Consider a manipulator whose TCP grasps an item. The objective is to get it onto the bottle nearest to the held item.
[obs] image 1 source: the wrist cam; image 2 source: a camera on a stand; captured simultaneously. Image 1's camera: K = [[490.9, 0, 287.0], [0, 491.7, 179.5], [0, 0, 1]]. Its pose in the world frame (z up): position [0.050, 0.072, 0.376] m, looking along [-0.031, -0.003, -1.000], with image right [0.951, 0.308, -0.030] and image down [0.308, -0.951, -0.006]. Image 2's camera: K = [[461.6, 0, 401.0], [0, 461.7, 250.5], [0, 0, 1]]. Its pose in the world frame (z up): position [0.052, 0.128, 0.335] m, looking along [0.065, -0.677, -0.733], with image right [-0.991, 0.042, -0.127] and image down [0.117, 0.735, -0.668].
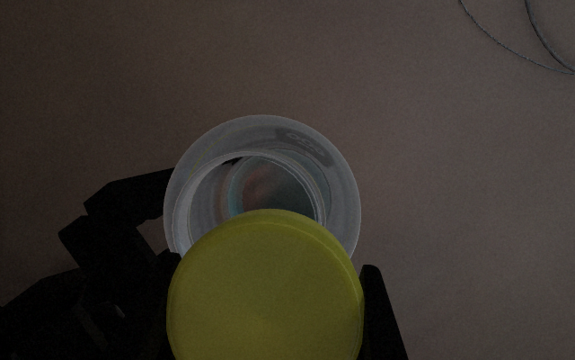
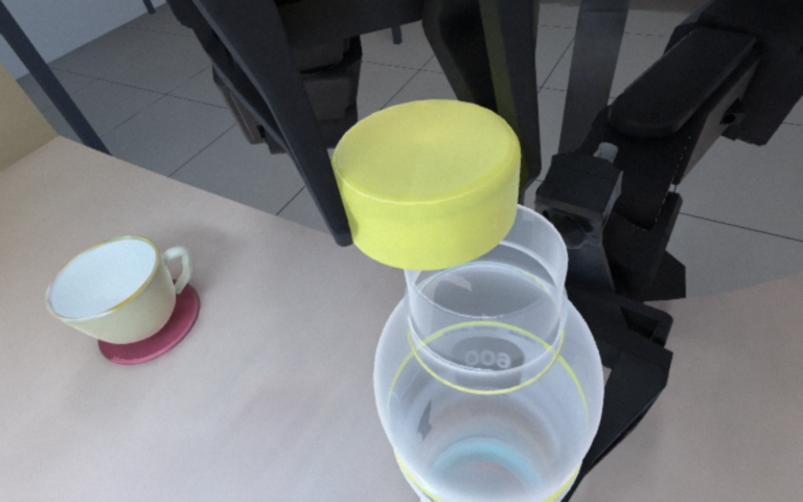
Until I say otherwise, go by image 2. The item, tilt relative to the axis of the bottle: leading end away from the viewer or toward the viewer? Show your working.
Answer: Leading end at (429, 207)
10 mm back along its center line: (425, 174)
If it were straight, that would be at (425, 175)
The difference has a component of 0.9 px away from the viewer
At about 2.77 px/mm, that's 0.9 / 2.77 = 0.3 mm
Its rear end leans asin(0.3 / 10) = 2° that way, so its leading end points toward the viewer
Final answer: Toward

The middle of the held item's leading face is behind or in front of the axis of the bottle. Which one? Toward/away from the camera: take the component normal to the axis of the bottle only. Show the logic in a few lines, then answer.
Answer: Leading end at (429, 207), bottle at (483, 253)
Gap along the axis ≈ 3.6 mm
Pushed straight on, it lands at (430, 218)
Its miss has a component of 37.8 px away from the viewer
Scale that way ≈ 3.01 px/mm
Offset = 37.8 / 3.01 = 12.6 mm
Final answer: Behind

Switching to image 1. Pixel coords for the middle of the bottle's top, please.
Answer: (246, 226)

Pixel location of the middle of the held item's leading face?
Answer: (270, 295)

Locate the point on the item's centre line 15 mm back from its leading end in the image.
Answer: (265, 314)

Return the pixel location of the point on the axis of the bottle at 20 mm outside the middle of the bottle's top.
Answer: (235, 234)

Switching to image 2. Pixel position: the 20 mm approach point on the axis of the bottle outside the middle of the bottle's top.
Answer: (483, 185)

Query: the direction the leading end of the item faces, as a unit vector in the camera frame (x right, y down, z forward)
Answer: [0.12, 0.69, 0.71]

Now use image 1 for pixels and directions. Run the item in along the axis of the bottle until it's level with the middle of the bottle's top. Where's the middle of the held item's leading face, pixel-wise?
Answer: (271, 292)

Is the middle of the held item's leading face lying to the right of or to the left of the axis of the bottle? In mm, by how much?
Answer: Right, 6.3 mm

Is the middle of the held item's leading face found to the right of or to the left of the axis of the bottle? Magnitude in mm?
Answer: Right, 6.3 mm

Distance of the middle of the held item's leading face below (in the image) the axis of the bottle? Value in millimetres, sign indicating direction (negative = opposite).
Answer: 16.2

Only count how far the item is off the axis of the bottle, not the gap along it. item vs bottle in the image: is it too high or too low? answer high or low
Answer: low
